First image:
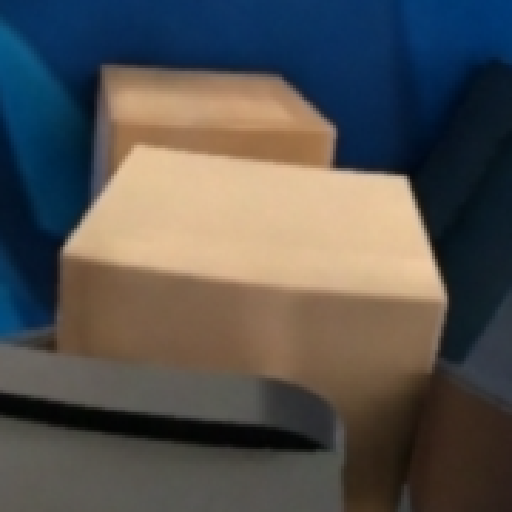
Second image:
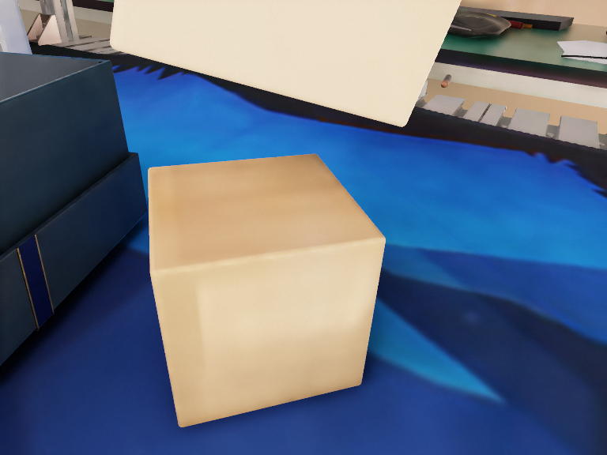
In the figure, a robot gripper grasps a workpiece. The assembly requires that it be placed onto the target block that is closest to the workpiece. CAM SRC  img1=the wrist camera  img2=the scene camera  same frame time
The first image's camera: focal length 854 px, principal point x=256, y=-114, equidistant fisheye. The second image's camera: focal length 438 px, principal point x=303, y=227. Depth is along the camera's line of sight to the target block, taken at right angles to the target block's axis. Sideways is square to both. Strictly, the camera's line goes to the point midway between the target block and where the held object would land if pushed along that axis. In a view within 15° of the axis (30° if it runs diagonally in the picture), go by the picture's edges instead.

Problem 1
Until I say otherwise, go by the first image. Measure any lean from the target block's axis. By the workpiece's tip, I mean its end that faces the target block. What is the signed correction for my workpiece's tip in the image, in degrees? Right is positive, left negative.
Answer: -14°
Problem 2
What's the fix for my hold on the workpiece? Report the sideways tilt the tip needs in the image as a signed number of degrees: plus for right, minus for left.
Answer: -14°
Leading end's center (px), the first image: x=255, y=284
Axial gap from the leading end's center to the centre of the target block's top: 40.2 mm
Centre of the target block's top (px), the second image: x=253, y=198
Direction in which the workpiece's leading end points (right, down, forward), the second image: [-0.32, 0.84, 0.44]
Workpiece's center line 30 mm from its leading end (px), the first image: x=245, y=350
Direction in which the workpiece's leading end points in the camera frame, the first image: [0.06, 0.01, 1.00]
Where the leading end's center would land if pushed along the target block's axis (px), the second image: x=253, y=203
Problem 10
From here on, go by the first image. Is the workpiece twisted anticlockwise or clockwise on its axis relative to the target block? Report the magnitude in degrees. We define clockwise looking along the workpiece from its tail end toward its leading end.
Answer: Clockwise, 1°
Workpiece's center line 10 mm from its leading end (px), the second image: x=260, y=16
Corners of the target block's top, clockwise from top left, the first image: x=111, y=118, x=337, y=127, x=311, y=318, x=98, y=319
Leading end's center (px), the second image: x=249, y=59
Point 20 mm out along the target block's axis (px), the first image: x=231, y=259
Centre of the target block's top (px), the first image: x=216, y=227
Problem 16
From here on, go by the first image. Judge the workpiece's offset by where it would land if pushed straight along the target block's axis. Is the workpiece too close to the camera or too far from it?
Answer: Too close
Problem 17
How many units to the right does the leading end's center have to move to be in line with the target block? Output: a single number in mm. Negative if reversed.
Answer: -2.4
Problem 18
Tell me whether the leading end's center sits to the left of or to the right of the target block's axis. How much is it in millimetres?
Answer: Right, 2.4 mm
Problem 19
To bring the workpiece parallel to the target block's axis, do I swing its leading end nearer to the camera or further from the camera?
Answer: Nearer
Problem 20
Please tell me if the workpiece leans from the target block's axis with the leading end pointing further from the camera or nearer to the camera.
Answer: Further
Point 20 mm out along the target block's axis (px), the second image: x=251, y=134
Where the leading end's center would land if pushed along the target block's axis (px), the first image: x=221, y=215
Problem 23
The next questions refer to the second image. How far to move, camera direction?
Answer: 3.6 mm away from the camera.
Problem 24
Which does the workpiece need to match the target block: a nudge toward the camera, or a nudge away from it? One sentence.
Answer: It needs a nudge away from the camera.
